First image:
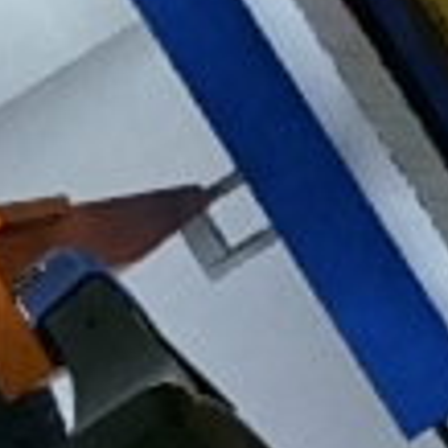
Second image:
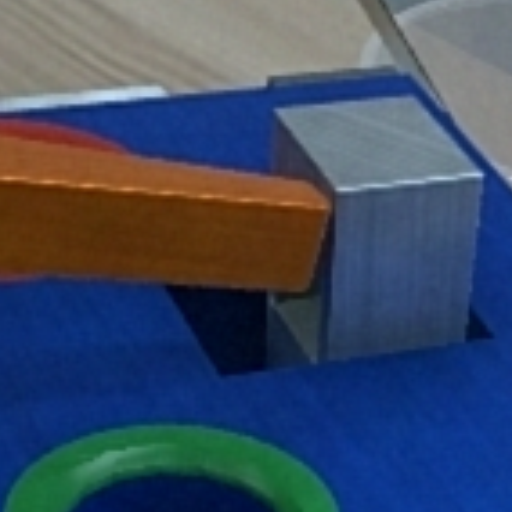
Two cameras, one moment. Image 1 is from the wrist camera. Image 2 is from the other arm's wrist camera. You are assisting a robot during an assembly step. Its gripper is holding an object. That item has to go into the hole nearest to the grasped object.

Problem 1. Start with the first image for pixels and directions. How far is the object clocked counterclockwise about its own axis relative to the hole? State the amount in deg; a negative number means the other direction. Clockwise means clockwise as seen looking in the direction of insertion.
+1

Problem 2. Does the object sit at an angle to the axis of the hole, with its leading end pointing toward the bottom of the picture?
no

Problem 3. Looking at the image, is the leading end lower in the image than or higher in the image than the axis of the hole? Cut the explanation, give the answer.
higher

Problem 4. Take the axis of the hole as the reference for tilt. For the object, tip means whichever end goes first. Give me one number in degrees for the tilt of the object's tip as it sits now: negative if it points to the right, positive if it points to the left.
-15°

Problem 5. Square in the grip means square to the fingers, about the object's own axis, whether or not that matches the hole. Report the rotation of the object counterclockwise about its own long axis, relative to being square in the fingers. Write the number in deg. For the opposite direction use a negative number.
-1

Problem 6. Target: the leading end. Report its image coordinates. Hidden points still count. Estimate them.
(190, 204)

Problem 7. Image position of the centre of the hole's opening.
(241, 214)

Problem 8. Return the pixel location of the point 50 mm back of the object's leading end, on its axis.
(99, 224)

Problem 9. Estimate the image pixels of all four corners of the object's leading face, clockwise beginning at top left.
(166, 204), (200, 181), (214, 204), (180, 227)

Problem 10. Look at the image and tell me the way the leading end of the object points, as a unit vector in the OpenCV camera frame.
[0.24, -0.02, 0.97]

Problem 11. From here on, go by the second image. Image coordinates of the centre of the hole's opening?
(300, 273)

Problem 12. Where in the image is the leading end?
(312, 238)

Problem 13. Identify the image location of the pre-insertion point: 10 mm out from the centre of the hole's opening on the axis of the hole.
(196, 286)

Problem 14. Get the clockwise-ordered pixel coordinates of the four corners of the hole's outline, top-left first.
(284, 189), (322, 242), (316, 355), (280, 302)

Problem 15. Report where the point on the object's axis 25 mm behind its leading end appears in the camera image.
(42, 216)

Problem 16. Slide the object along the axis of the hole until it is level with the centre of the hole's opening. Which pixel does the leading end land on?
(330, 235)

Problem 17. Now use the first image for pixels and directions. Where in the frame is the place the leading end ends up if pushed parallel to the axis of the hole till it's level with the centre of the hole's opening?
(190, 204)
